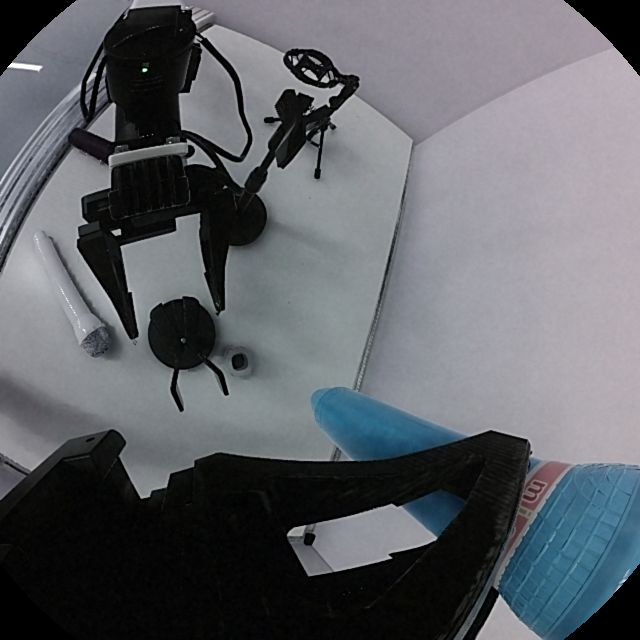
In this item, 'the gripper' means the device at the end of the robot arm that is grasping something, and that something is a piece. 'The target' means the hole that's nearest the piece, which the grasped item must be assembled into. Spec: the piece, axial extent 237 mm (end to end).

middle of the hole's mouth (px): [239, 362]
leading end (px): [320, 398]
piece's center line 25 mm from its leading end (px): [332, 406]
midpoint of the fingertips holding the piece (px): [507, 493]
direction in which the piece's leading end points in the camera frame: [-0.32, 0.04, 0.95]
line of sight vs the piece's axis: 23°
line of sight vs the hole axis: 13°
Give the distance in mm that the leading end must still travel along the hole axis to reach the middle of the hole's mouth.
Unclear when looking along the axis: roughly 231 to 275 mm. A look from the side would settle it.
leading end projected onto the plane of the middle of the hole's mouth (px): [246, 366]
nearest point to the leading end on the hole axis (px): [307, 390]
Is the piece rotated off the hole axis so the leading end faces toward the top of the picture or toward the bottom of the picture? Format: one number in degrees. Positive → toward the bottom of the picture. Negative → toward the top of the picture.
-1
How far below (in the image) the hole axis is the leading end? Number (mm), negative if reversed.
7
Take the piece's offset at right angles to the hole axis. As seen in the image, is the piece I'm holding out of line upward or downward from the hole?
downward
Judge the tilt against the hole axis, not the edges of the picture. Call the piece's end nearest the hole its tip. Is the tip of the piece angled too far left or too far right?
Too far right
